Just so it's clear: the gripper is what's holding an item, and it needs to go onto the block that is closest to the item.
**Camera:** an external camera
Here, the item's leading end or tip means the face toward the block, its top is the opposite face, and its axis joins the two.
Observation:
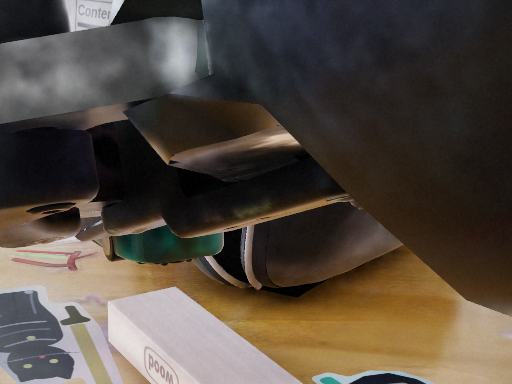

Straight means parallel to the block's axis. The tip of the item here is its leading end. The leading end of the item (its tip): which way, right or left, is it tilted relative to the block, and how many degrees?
Right, 3.0°

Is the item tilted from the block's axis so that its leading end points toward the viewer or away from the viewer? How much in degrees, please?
Toward, 7.6°

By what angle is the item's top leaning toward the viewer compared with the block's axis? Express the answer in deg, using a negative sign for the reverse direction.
-7.6

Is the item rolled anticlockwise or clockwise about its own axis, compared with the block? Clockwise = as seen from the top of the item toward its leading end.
Clockwise

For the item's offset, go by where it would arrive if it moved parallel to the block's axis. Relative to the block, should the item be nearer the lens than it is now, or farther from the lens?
Farther

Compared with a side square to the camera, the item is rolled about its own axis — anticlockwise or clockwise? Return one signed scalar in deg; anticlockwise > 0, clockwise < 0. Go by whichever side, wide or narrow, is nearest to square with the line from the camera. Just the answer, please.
+18.8

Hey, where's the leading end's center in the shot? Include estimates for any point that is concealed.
[132, 240]

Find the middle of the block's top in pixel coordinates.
[199, 340]

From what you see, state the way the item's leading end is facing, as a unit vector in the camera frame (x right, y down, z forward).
[0.04, 0.98, 0.18]

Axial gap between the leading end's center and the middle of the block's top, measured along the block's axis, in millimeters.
35.2 mm

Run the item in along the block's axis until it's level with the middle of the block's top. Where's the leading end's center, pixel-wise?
[134, 360]
